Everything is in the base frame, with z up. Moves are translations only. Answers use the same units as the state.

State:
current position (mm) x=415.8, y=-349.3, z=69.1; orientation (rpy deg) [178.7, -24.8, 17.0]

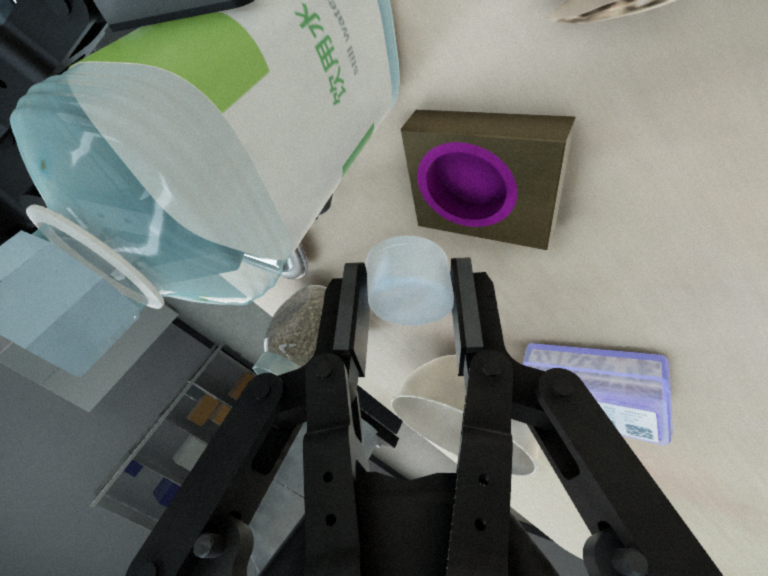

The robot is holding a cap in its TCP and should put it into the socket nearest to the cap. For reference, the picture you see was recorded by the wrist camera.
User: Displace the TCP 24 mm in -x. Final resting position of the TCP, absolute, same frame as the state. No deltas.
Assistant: x=391.8, y=-349.3, z=69.1
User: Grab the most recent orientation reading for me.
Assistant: [178.7, -24.8, 17.0]
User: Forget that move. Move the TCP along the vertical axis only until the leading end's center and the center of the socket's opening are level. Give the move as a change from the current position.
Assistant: x=0.0, y=0.0, z=-42.5
